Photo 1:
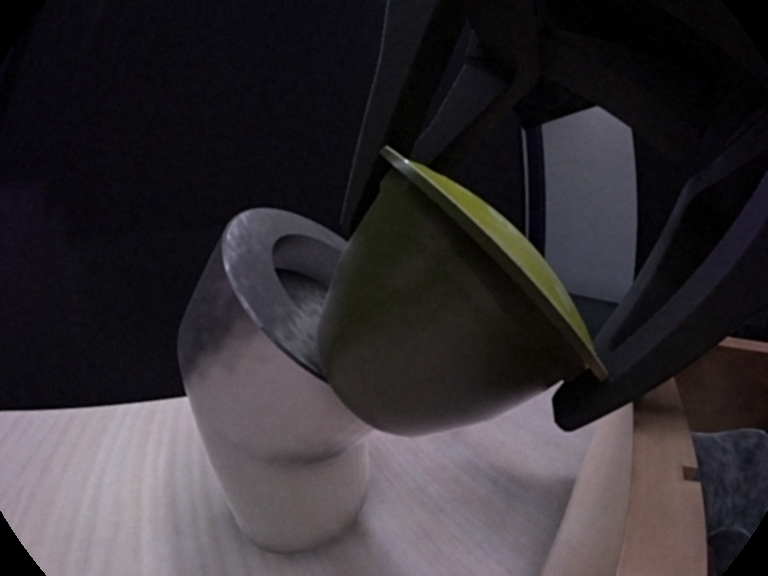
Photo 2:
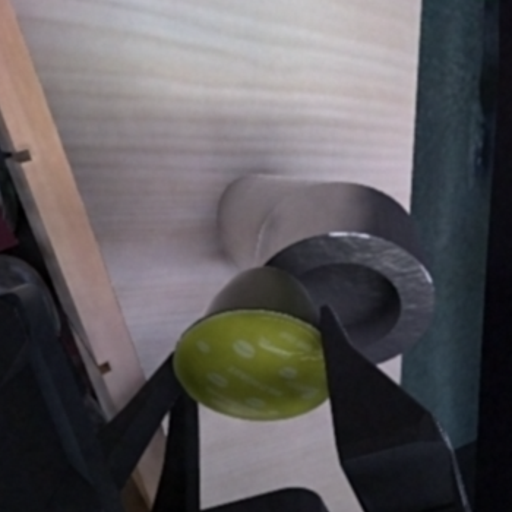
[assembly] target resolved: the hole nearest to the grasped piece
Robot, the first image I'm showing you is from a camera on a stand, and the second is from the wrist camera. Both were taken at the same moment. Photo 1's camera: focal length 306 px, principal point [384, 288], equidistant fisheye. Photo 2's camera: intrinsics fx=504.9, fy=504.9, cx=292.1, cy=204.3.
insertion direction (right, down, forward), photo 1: [-0.64, 0.69, 0.34]
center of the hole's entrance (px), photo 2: [341, 309]
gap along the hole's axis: 0.3 mm
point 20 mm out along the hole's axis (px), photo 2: [343, 349]
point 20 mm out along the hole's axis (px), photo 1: [392, 234]
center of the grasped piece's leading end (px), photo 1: [373, 377]
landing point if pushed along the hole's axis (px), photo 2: [265, 293]
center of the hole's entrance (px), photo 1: [344, 289]
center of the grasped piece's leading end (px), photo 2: [265, 294]
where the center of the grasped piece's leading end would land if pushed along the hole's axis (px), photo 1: [372, 377]
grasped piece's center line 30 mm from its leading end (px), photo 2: [258, 358]
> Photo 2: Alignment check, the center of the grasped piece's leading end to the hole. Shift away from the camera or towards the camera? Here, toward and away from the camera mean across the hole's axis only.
away
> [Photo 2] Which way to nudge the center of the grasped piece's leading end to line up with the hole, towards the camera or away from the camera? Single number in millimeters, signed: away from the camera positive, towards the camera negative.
+6.3
